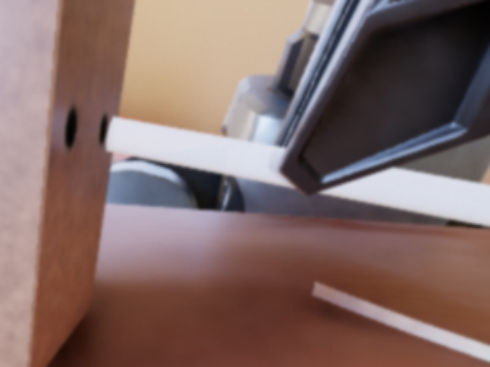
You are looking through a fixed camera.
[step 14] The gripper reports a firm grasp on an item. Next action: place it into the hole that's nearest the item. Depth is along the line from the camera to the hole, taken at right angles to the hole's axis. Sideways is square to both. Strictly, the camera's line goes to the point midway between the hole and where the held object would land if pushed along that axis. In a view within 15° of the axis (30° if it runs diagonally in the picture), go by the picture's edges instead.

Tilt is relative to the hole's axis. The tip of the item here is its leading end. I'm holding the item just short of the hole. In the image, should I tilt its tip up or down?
Down
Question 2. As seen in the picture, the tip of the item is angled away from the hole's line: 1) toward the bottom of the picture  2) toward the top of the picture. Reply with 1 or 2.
2
